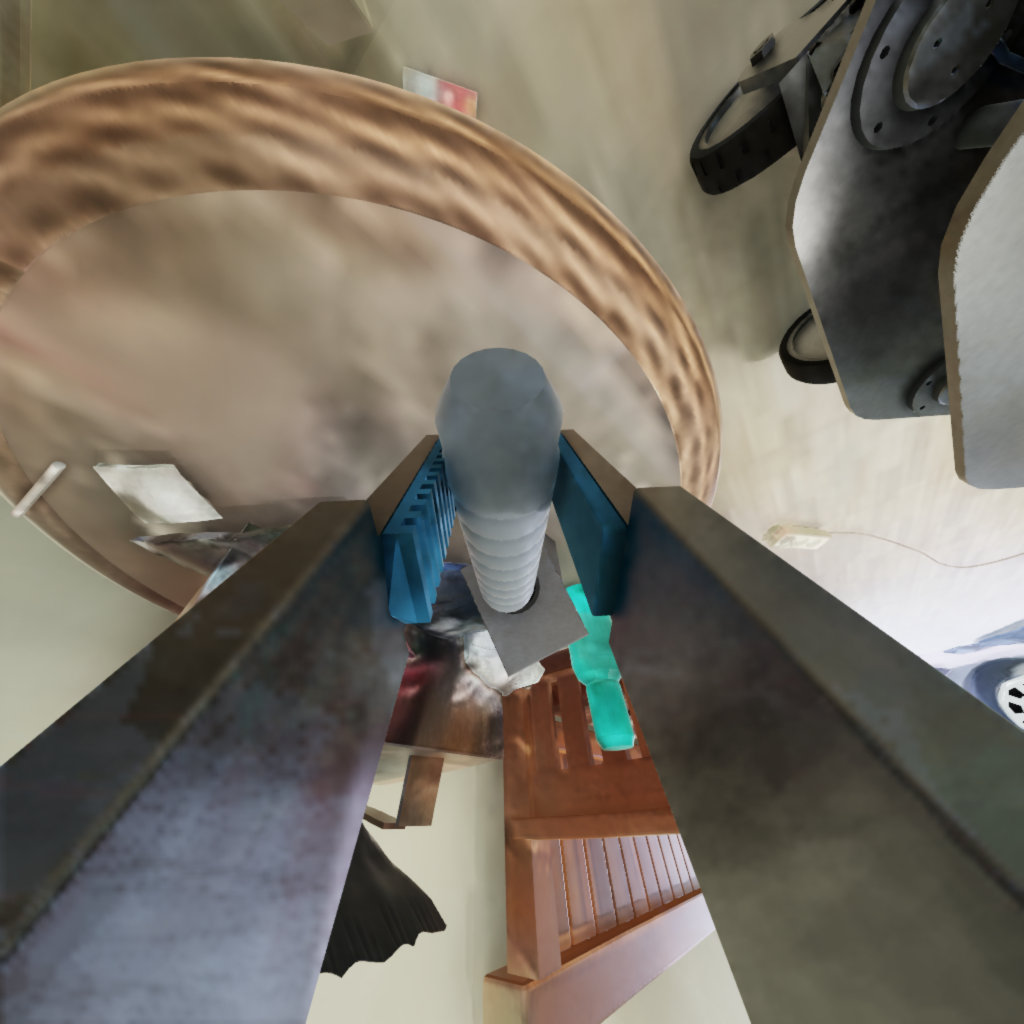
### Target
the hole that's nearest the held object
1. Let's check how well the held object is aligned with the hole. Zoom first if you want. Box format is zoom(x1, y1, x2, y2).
zoom(380, 470, 620, 710)
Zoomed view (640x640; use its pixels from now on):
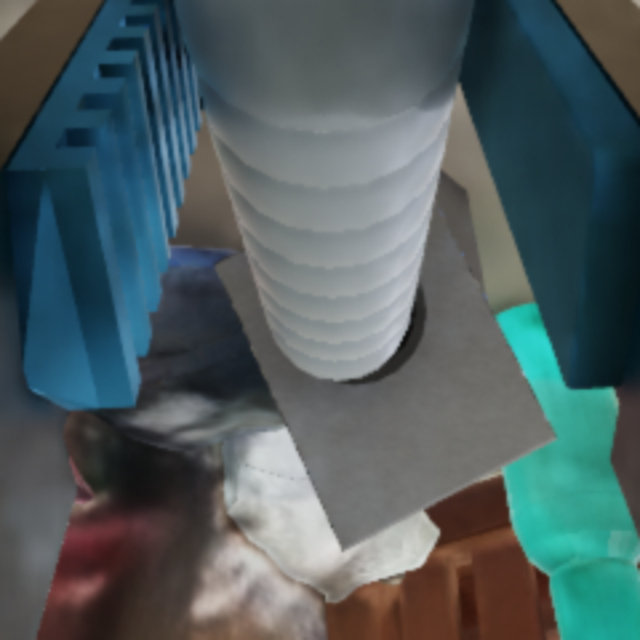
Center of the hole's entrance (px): (354, 310)
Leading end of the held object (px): (339, 311)
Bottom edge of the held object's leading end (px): (338, 381)
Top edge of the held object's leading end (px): (339, 245)

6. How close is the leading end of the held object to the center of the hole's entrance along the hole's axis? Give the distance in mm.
Can't tell exactly from nearly end-on: probably 2 to 20 mm. A side view would settle it.
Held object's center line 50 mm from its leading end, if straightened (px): (327, 314)
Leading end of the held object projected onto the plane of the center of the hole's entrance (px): (340, 310)

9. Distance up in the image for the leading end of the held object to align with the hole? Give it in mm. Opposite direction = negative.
0.1

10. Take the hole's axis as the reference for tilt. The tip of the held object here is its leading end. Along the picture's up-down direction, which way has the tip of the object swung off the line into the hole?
Downward

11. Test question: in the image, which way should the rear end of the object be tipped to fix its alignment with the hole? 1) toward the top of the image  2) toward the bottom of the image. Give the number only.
2
